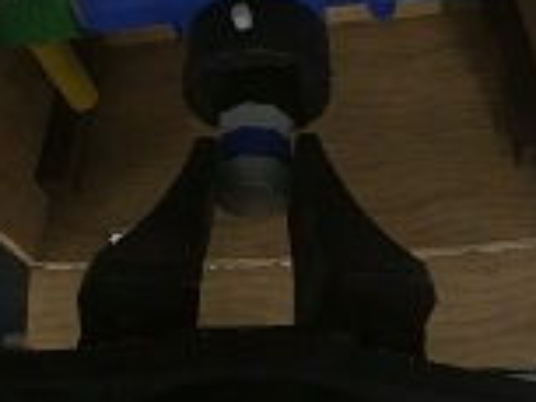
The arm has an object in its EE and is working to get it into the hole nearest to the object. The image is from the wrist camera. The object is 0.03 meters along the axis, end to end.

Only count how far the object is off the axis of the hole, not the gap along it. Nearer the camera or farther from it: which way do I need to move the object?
Nearer the camera.
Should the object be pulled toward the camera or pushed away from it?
pulled
